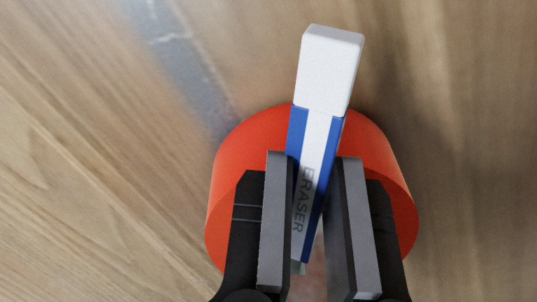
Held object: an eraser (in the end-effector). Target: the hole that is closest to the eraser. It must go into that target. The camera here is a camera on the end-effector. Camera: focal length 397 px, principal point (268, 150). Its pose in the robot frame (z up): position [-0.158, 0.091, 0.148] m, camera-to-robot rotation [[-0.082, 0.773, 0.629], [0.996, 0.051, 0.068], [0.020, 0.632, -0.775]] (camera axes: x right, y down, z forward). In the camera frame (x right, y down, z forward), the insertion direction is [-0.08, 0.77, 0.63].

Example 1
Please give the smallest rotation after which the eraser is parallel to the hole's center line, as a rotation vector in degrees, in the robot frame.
[0, -2, 0]
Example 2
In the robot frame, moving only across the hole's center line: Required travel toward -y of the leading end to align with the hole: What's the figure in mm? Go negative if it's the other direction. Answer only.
2
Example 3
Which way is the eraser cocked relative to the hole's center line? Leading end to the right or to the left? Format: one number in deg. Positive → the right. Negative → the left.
0
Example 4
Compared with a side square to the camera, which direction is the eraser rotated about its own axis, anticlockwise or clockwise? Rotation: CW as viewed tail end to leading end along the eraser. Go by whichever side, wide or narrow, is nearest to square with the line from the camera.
Clockwise
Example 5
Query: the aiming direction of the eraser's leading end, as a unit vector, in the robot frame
[1.00, 0.01, -0.04]
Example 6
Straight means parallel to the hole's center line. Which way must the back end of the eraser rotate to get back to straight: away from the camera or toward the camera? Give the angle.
Away from the camera, 2°
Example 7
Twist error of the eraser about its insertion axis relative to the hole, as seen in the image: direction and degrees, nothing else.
clockwise 21°
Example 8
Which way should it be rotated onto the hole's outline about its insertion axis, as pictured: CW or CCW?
CCW
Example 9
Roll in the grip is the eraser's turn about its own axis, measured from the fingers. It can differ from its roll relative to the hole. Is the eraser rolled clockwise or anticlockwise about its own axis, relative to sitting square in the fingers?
Clockwise
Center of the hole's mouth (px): (285, 263)
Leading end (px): (292, 249)
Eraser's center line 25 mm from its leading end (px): (302, 198)
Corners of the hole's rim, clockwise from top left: (265, 252), (303, 254), (305, 274), (265, 273)
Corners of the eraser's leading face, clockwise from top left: (278, 235), (313, 247), (307, 265), (270, 252)
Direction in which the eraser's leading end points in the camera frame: [-0.07, 0.75, 0.66]
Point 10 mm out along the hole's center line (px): (288, 245)
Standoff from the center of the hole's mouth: 8 mm
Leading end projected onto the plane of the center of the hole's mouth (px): (289, 263)
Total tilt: 2°
